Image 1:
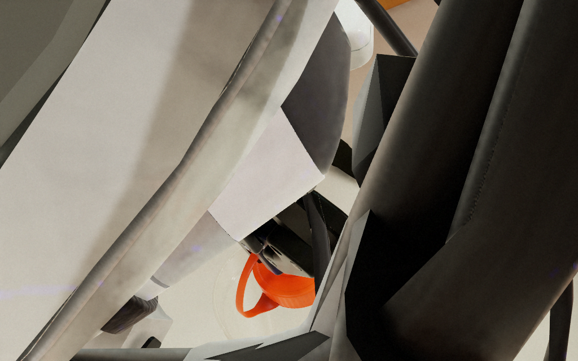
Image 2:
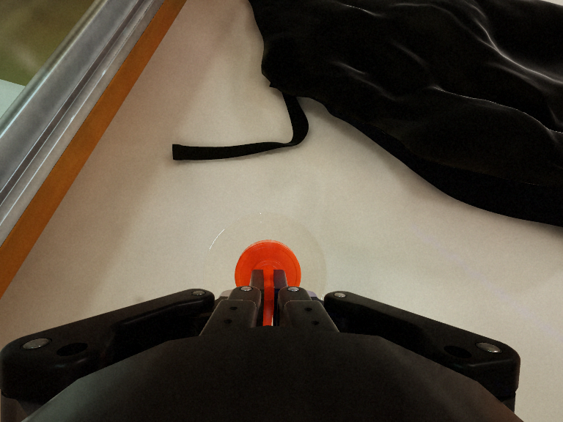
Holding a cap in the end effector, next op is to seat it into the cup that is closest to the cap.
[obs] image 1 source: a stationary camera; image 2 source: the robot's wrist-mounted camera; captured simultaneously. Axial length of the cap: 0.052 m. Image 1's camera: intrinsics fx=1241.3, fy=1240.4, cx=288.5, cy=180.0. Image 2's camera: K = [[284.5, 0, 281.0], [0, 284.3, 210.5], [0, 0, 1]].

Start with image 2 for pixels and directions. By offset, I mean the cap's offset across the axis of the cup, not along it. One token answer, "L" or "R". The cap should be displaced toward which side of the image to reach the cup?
L
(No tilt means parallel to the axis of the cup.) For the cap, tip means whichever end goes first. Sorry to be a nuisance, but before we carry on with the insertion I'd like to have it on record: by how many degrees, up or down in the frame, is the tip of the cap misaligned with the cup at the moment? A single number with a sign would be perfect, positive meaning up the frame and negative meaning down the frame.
+20°
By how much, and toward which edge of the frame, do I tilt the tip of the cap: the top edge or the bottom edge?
20° toward the bottom edge
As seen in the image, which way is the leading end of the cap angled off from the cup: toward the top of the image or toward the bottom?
top
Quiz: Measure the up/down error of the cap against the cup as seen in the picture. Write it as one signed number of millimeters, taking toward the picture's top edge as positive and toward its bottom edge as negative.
-5.5 mm
